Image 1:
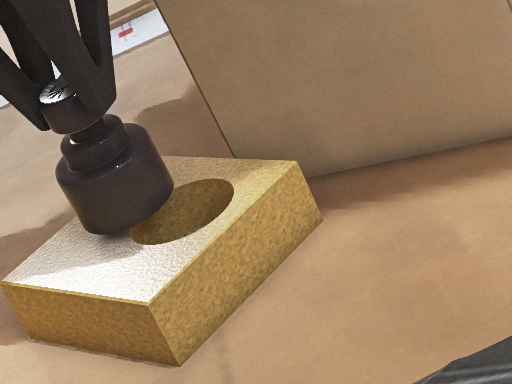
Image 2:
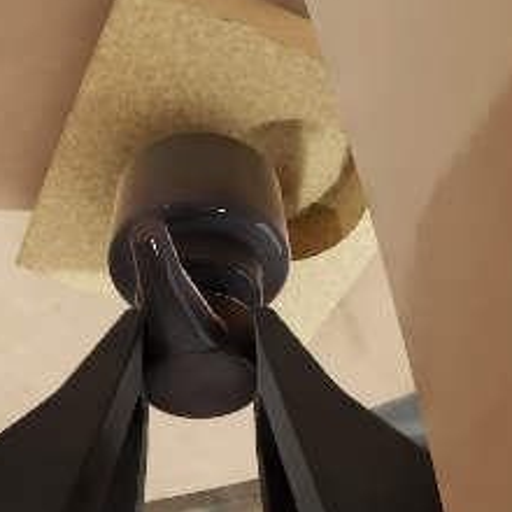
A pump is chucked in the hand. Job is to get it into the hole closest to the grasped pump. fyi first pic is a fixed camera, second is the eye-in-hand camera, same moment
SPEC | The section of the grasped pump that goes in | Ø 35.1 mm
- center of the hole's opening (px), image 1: (181, 211)
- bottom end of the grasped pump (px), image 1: (127, 202)
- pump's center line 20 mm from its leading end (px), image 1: (102, 156)
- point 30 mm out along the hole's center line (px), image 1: (145, 137)
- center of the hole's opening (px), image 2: (286, 195)
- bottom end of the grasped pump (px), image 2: (198, 200)
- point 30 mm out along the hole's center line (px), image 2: (301, 282)
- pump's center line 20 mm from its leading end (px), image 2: (199, 265)
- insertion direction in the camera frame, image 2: [0.00, -0.42, 0.91]
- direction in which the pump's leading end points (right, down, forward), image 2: [-0.02, -0.49, 0.87]
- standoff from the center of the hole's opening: 6.4 mm
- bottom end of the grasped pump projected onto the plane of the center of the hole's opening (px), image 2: (199, 184)
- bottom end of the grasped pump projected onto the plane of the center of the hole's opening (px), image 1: (135, 216)
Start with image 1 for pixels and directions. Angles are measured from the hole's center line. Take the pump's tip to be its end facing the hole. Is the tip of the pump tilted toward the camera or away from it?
away
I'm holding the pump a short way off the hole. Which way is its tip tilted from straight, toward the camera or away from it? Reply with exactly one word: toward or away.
away
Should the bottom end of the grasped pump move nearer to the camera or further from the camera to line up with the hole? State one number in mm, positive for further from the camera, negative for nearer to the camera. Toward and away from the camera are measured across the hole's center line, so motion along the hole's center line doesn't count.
-12.9
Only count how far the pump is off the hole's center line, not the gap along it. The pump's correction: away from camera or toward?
Toward the camera.
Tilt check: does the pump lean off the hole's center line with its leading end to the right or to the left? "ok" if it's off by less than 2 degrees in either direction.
ok
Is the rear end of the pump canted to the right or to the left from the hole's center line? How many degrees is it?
1 degree left
